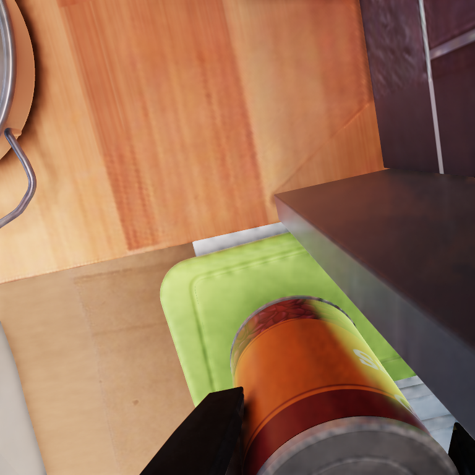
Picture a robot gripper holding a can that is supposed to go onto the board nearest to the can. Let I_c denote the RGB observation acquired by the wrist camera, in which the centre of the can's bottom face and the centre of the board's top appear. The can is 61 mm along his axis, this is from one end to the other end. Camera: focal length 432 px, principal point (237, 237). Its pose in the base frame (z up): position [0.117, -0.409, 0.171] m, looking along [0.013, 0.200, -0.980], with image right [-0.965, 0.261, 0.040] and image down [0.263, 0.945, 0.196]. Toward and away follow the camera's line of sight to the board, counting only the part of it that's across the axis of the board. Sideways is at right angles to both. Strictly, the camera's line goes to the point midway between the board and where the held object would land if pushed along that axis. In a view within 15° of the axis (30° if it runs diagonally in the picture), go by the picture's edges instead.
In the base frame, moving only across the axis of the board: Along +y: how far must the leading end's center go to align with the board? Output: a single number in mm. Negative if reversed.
+2.4
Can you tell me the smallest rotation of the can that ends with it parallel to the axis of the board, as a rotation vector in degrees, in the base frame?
[4, 0, 0]
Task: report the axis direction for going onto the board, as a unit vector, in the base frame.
[0.00, 0.00, -1.00]
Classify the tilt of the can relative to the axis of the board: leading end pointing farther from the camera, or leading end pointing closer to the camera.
Closer
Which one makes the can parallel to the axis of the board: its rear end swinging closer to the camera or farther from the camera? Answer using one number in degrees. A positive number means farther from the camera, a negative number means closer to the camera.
-4
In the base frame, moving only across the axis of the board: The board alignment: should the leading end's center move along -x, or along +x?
-x
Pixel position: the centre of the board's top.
(332, 314)
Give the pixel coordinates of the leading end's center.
(295, 355)
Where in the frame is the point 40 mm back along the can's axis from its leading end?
(327, 441)
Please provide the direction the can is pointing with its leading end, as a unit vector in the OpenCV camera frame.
[-0.07, -0.27, 0.96]
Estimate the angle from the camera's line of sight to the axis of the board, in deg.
26°
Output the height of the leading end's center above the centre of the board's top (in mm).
28.9 mm
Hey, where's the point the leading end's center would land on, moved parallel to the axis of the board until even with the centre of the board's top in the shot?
(283, 322)
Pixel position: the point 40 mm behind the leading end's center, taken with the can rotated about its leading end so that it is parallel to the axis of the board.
(323, 431)
